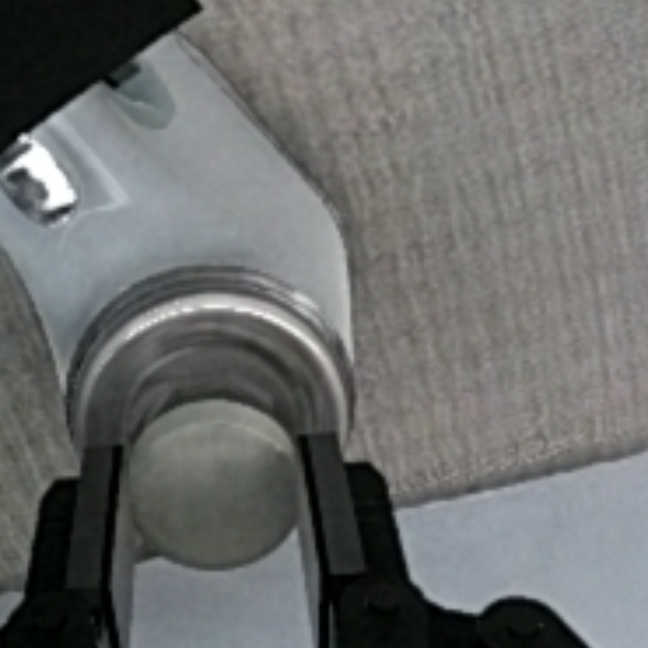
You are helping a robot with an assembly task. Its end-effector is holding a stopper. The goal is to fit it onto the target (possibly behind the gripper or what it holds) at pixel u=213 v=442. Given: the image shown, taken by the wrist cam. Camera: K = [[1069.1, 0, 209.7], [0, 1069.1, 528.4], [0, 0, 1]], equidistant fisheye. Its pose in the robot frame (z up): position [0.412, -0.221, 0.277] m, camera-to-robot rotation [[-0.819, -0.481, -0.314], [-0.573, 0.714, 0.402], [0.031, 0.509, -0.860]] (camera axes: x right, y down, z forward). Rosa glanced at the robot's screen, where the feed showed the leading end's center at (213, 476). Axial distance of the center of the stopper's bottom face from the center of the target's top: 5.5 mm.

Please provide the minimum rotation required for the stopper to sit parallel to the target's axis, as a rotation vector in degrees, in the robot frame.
[4, 1, 0]
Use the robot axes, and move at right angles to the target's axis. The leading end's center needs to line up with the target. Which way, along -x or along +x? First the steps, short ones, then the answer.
Move right ≈ 0.4 mm, along [-0.78, -0.63, 0.00]
Move farther from the camera ≈ -3.9 mm, along [-0.63, 0.78, 0.00]
x: 0.4 × -0.78 + -3.9 × -0.63 = 2.1 mm
Answer: +x
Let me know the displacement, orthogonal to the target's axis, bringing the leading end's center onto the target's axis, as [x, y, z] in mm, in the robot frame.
[2.1, -3.3, 0.0]
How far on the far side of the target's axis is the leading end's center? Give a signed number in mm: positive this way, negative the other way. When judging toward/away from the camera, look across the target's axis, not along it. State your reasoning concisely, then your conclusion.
Leading end at (213, 476), target at (213, 442)
Gap along the axis ≈ 5.5 mm
Pushed straight on, it lands at (212, 462)
Its miss has a component of 19.3 px farther from the camera
Scale that way ≈ 4.97 px/mm
Offset = 19.3 / 4.97 = 3.9 mm
Answer: 3.9
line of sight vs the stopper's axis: 32°
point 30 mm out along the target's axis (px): (220, 527)
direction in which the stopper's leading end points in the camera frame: [-0.01, -0.57, 0.82]
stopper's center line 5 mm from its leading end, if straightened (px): (214, 489)
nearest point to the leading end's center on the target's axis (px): (214, 456)
